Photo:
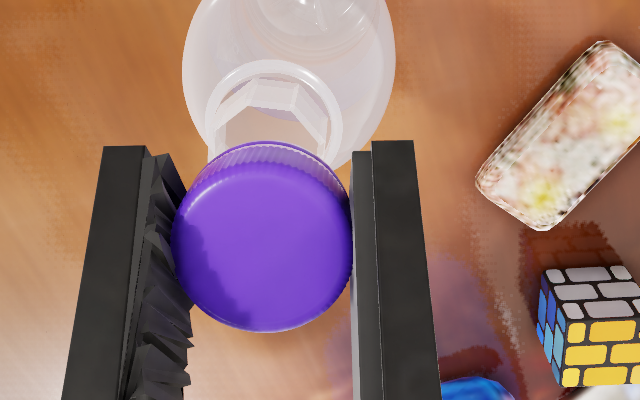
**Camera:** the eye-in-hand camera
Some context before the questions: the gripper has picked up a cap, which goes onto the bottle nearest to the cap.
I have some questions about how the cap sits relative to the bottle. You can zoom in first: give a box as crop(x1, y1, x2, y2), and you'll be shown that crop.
crop(20, 40, 380, 400)
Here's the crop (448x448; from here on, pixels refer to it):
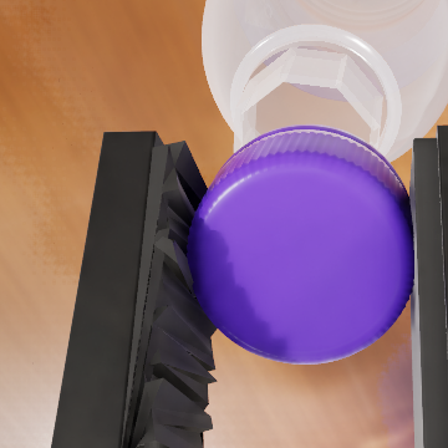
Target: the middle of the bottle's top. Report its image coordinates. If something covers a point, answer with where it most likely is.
(305, 144)
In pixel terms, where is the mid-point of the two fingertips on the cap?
(306, 180)
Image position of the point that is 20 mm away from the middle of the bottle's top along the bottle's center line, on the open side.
(289, 204)
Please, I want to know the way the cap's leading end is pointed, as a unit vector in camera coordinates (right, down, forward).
[-0.01, -0.33, 0.95]
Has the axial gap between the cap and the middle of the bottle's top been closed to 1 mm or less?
No
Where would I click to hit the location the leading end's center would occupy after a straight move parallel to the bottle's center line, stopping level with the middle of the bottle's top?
(320, 175)
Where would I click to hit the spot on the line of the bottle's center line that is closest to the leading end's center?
(294, 188)
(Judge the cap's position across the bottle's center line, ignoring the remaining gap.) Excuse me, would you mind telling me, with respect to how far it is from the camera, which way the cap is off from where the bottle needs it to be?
Too far from the camera
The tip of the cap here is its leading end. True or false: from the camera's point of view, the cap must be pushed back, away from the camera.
False
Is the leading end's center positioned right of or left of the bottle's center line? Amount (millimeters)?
3.4 mm right
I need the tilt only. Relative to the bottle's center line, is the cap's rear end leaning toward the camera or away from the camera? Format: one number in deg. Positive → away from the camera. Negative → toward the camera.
-9.7
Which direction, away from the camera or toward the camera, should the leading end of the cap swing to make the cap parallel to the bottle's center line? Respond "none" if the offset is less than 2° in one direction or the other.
Toward
